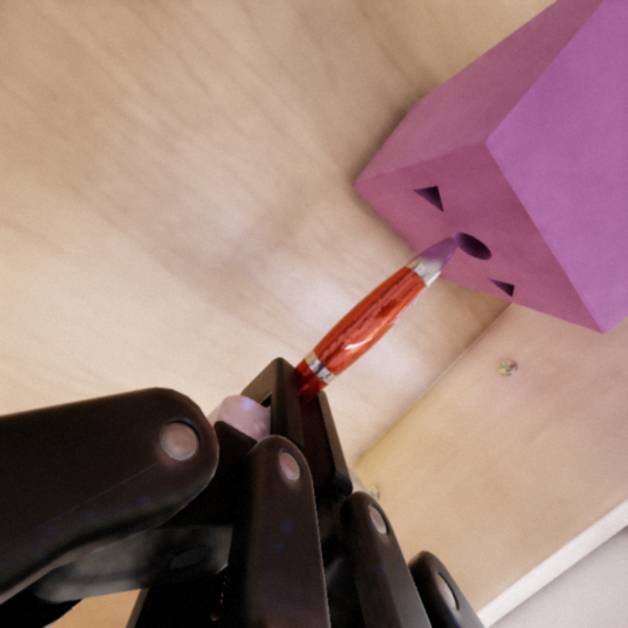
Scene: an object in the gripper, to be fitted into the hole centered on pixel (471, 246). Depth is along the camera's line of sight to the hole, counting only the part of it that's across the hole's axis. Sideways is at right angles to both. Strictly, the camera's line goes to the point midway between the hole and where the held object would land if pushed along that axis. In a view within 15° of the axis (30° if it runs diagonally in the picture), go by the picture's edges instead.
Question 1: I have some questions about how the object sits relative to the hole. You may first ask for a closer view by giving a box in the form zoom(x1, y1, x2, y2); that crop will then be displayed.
zoom(340, 120, 580, 360)
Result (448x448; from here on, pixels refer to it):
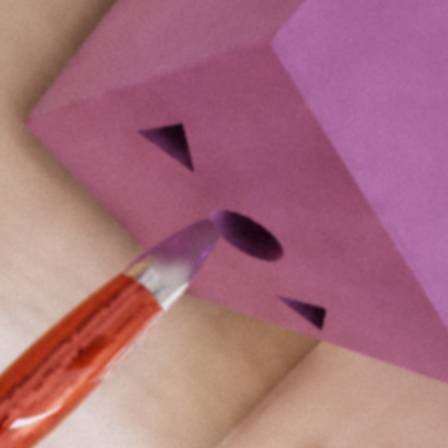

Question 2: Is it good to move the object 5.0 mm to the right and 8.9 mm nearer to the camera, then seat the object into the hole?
Not yet. That move goes the wrong way. Tilt the object's tail end 5° to the right and 4° further from the camera, pivoting on its leading end. Shift the object 5.0 mm to the right and 8.9 mm further from the camera. Then guide it straight in.

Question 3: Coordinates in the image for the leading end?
(211, 226)

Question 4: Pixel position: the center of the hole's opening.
(245, 236)

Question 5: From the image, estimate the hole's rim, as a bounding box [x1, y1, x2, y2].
[210, 209, 283, 261]

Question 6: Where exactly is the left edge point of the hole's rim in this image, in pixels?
(211, 213)

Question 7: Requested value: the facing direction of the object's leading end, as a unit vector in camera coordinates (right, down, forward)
[0.71, -0.70, -0.12]

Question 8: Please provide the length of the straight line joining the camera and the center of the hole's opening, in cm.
9.7 cm

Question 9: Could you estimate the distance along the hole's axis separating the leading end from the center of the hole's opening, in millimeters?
5.0

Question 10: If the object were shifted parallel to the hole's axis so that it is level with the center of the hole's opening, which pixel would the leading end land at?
(234, 200)

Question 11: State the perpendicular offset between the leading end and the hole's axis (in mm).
10.2
